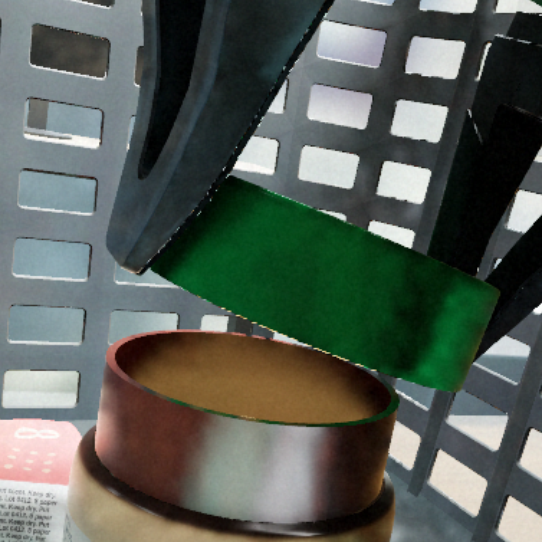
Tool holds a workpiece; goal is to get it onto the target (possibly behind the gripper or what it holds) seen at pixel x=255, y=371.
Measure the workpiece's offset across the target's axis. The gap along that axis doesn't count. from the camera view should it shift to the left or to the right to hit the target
to the left

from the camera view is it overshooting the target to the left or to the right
to the right

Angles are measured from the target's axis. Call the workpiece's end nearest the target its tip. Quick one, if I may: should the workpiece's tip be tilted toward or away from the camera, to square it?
Away

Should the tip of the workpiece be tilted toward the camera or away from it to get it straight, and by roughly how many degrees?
Away from the camera, 7°

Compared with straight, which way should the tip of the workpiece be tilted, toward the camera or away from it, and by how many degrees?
Away from the camera, 7°

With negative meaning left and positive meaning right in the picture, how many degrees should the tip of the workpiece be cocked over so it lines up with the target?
12°

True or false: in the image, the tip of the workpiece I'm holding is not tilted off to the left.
False
